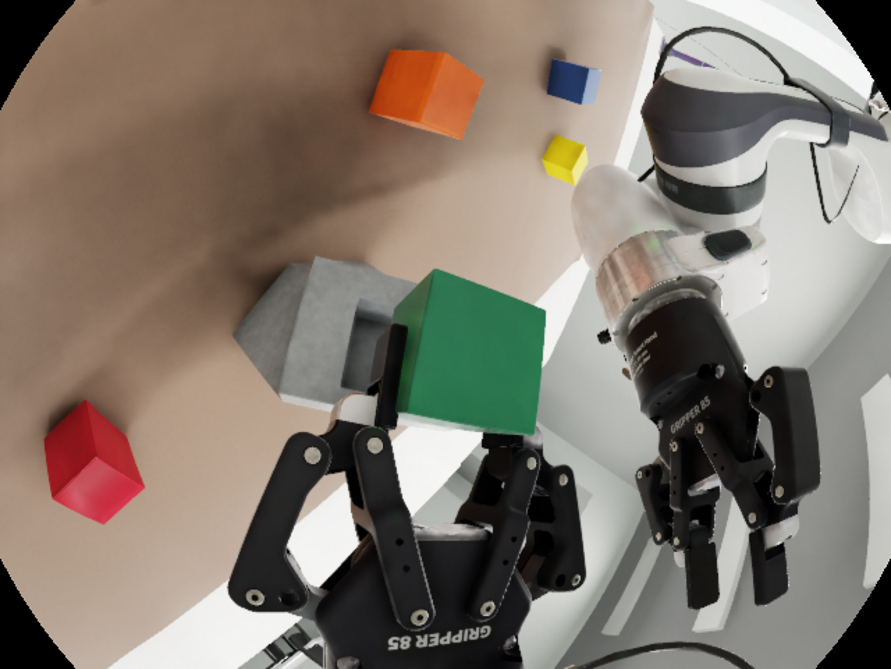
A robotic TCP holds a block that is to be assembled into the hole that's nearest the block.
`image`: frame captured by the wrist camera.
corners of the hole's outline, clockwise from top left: (358, 298), (442, 319), (433, 405), (340, 387)
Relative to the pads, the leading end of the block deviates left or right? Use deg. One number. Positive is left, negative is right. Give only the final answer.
-3
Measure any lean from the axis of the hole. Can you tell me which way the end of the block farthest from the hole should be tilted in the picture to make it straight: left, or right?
Left
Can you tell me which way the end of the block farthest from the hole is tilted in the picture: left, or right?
Right
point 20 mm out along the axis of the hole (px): (405, 339)
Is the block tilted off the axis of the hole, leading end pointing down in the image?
no
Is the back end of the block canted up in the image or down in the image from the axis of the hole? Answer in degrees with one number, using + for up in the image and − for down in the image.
-6
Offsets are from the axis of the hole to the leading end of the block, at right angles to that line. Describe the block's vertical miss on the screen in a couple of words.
Too far down
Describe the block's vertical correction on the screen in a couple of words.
Move it up
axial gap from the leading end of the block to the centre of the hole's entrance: 29 mm
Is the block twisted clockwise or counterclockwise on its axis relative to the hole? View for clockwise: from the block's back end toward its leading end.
clockwise
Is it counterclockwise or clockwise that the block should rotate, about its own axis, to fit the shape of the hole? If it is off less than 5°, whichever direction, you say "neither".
neither
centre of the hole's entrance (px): (394, 351)
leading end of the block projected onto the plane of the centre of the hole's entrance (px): (414, 383)
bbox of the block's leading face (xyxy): [371, 307, 485, 431]
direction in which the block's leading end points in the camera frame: [-0.41, 0.21, 0.89]
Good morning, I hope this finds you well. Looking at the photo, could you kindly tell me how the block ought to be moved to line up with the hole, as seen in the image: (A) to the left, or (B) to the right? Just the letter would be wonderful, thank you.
A
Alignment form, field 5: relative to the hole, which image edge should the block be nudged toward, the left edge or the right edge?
Left edge
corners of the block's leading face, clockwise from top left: (394, 307), (485, 335), (471, 431), (371, 412)
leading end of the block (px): (433, 371)
